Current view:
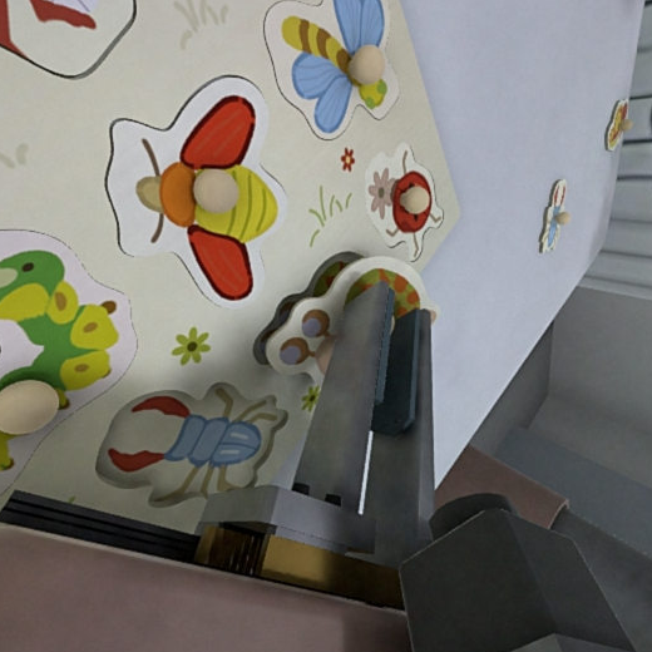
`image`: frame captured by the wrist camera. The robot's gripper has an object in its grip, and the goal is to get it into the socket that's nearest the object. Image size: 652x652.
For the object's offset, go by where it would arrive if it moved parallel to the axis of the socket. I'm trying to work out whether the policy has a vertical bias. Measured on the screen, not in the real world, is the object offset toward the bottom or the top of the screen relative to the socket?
Top
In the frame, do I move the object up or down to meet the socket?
down
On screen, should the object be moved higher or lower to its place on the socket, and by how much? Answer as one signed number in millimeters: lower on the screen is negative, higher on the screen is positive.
-1.2 mm
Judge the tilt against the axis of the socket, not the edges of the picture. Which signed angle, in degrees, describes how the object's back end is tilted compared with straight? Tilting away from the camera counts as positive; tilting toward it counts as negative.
-24°
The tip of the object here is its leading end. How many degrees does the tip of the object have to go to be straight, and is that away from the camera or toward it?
24°, toward the camera
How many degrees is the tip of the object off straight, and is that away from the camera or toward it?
24°, away from the camera
